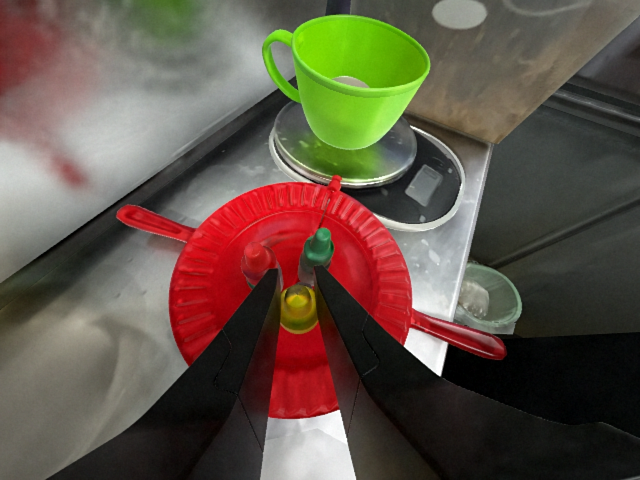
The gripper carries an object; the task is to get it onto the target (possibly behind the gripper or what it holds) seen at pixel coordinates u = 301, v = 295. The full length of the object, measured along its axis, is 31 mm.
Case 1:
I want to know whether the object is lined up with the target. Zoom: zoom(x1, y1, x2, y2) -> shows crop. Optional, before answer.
zoom(230, 270, 340, 380)
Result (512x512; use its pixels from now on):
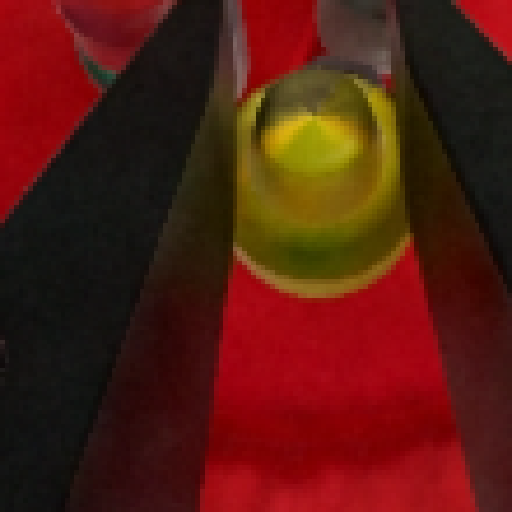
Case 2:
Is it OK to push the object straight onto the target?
Not yet. Tilt the object's top 2° down in the image, pivoting on its lower end. Move the object 9.9 mm up in the image. Then push it straight on.
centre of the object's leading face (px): [322, 196]
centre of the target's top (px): [332, 120]
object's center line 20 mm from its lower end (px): [317, 152]
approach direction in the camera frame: [-0.08, 0.47, 0.88]
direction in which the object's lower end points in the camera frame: [-0.07, 0.50, 0.86]
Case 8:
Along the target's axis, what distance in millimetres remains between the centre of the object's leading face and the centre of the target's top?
Unclear when looking along the axis: about 3 to 16 mm. A side view would settle it.
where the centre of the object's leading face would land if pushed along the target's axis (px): [322, 206]
